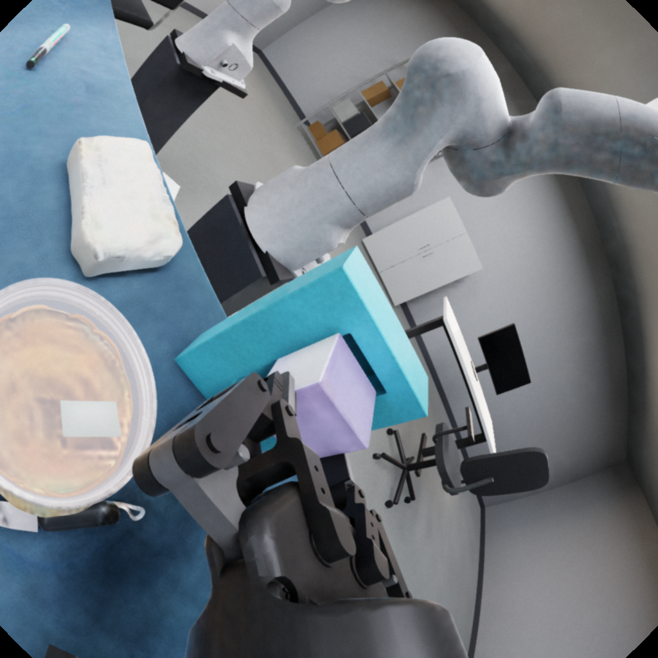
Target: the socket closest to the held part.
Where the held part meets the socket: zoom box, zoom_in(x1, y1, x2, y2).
zoom_in(200, 270, 440, 510)
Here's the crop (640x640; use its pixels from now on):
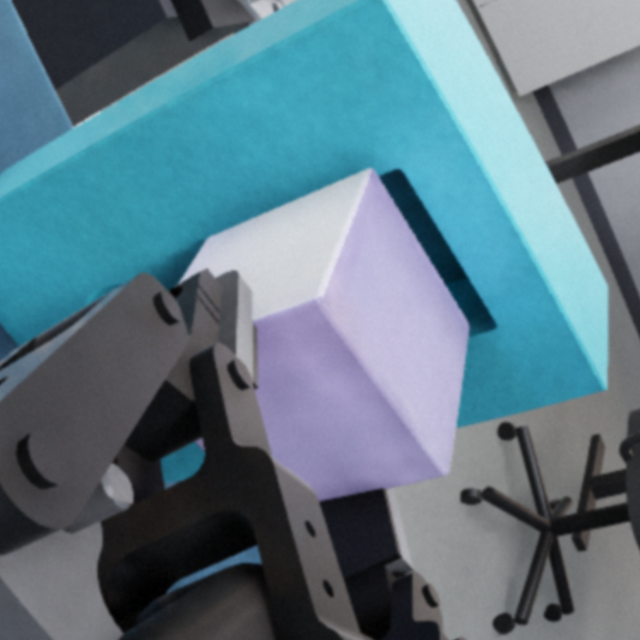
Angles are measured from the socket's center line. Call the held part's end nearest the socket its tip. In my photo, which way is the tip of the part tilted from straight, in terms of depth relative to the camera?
Away from the camera
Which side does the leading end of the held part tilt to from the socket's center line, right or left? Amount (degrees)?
2° left
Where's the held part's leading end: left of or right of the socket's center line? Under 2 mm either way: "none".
left
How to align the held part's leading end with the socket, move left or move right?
right
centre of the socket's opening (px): (364, 282)
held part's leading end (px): (338, 280)
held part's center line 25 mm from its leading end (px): (314, 344)
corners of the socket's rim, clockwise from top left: (232, 234), (400, 167), (499, 328), (336, 374)
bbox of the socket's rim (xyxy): [232, 167, 499, 374]
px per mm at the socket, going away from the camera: 3.0
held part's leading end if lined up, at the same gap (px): (362, 288)
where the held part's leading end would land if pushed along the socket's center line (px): (340, 274)
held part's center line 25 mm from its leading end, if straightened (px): (309, 346)
